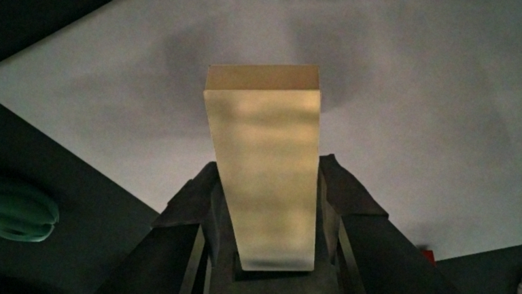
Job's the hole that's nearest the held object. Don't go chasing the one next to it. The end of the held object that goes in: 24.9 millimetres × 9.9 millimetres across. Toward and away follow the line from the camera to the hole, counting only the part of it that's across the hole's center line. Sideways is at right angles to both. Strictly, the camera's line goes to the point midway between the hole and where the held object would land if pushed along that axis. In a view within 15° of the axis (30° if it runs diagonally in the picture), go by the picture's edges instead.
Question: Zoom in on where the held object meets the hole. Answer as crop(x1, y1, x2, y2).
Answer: crop(70, 4, 360, 294)
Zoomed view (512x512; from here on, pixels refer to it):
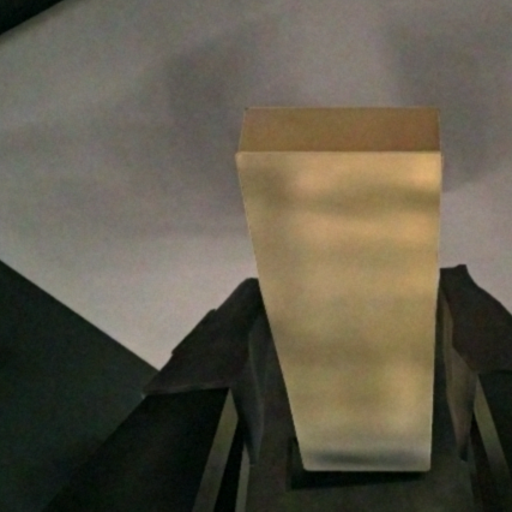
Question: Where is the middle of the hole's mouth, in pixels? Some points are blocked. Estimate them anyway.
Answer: (354, 457)
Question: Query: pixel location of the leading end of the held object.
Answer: (367, 449)
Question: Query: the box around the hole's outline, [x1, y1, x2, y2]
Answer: [290, 425, 419, 489]
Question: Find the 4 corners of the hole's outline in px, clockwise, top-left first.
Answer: (292, 438), (416, 425), (419, 478), (290, 489)
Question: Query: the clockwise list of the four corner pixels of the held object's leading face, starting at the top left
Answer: (307, 428), (428, 428), (430, 472), (304, 472)
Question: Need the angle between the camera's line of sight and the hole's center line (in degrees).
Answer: 26.3°
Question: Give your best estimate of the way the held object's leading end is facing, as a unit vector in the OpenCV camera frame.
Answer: [0.07, 0.70, 0.71]
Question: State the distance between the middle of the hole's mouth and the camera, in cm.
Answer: 17.3 cm
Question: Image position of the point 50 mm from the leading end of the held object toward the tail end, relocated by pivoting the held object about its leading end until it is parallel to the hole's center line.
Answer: (303, 313)
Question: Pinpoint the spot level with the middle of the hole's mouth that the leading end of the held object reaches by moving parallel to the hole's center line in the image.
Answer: (370, 455)
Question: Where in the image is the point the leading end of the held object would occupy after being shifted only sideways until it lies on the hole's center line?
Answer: (351, 451)
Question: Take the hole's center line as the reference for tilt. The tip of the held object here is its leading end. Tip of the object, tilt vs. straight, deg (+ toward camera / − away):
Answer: 3.3°
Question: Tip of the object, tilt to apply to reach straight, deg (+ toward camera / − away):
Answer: -3.3°
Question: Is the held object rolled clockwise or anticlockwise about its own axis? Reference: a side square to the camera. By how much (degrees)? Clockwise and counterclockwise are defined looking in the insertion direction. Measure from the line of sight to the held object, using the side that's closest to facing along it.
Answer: clockwise, 4.9°
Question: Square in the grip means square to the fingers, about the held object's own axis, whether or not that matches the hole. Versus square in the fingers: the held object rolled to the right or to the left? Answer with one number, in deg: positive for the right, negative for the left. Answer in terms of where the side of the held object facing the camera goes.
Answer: -2.2
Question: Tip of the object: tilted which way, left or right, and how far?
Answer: 10.9° to the left
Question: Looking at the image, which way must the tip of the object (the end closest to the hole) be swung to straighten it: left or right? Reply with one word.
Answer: right
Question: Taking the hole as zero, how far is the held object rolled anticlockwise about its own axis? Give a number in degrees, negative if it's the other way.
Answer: -1.3
